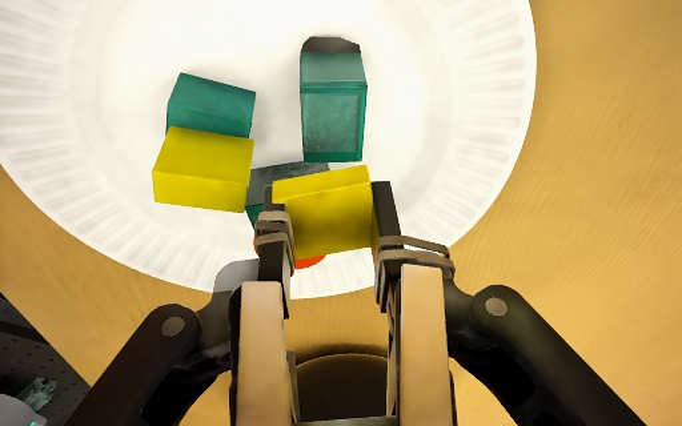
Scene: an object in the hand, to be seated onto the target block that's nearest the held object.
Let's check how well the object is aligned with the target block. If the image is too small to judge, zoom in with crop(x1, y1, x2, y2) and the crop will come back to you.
crop(210, 70, 450, 310)
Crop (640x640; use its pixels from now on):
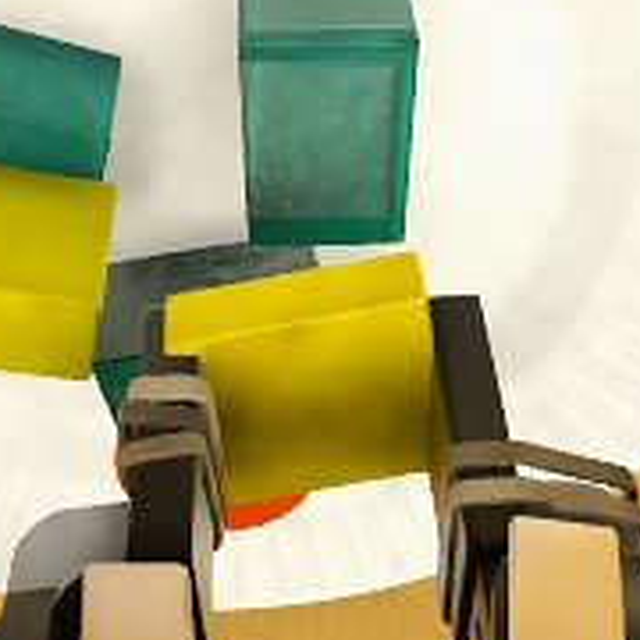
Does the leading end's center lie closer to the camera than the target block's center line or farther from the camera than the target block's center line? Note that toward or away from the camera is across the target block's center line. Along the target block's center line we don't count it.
Farther
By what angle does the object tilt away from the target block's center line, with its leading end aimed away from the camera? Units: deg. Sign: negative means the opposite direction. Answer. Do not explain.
-1
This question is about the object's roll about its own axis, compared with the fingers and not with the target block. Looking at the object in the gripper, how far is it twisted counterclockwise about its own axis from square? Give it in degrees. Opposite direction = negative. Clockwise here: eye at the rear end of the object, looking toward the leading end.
10
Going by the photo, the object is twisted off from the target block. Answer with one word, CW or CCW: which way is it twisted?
CCW
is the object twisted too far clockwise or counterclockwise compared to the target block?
counterclockwise
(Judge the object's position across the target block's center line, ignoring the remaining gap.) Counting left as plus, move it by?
-3.7 mm
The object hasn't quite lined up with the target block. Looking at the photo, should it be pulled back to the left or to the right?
It should be pulled back to the right.
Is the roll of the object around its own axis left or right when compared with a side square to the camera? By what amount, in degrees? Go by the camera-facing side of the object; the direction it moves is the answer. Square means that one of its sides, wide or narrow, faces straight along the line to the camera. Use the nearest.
Left, 8°
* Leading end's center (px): (316, 359)
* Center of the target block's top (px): (328, 153)
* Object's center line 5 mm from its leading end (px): (318, 386)
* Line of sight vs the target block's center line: 35°
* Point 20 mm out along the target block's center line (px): (336, 241)
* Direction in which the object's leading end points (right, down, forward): [-0.08, -0.72, 0.69]
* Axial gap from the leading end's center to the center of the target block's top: 31.5 mm
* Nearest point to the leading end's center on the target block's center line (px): (341, 300)
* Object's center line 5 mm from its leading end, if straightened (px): (317, 386)
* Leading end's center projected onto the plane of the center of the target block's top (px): (307, 210)
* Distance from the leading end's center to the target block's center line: 10.6 mm
